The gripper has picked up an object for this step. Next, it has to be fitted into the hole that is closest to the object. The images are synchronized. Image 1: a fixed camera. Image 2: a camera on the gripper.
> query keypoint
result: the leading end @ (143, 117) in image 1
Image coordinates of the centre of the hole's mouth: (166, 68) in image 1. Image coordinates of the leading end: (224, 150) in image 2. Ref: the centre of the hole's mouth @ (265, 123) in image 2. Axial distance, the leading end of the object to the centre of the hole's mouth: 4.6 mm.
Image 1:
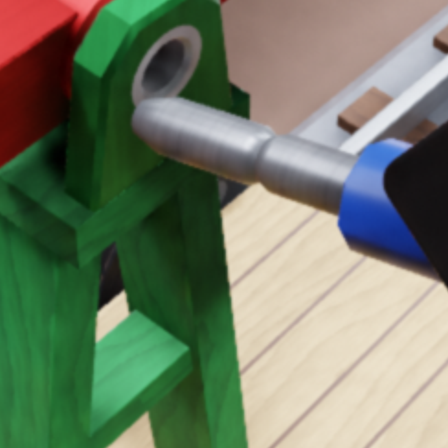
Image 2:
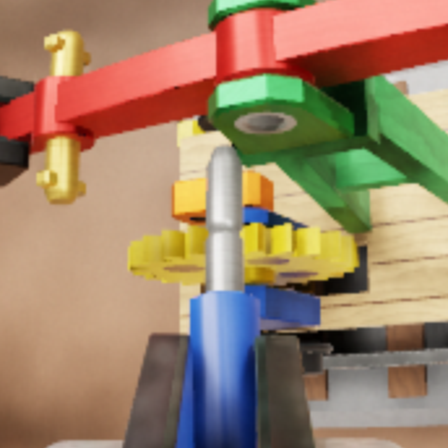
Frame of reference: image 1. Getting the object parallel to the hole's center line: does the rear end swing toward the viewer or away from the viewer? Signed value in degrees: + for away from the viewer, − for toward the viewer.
7
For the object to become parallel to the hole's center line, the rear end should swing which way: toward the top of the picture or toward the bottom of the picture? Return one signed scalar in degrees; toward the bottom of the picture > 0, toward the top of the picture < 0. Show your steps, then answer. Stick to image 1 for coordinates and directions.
Leading end at (143, 117)
30 mm back along its center line: (358, 189)
If it were straight, that would be at (342, 249)
The difference has a component of 58.4 px toward the top of the picture
At about 9.16 px/mm, that's 58.4 / 9.16 = 6.4 mm
Its rear end leans asin(6.4 / 30) = 12° that way, so its leading end points toward the bottom of the picture
Answer: 12
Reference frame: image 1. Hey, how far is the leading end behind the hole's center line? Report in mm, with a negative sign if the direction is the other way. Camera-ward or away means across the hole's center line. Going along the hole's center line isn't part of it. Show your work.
Image 1: leading end at (143, 117), hole at (166, 68)
Image 2: leading end at (224, 150), hole at (265, 123)
Let g be the gap along the axis, d the offset away from image 1's camera, and s the offset downward in image 1
s ≈ 6.3 mm
In image 1 it looks 1.0 mm out along the axis: 0.87 g + 0.5 d - 0.01 s = 1.0
In image 2 it looks -8.1 mm across the axis (right is positive): 0.87 d - 0.5 s = -8.1
Solving: g = 4.5 mm, d = -5.7 mm
Answer: -5.7
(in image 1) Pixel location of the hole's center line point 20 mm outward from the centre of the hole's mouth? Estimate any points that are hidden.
(291, 149)
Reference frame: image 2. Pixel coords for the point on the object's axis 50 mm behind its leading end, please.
(224, 406)
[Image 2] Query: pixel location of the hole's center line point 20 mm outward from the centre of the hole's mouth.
(268, 224)
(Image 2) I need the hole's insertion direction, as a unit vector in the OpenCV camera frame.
[-0.02, -0.97, 0.23]
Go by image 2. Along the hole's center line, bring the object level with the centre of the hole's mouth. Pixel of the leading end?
(224, 129)
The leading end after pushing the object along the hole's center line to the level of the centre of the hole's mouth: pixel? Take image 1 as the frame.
(115, 98)
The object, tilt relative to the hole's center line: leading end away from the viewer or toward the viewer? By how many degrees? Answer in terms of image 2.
Away, 14°
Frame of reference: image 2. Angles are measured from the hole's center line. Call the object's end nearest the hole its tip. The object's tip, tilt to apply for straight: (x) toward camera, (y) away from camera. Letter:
x
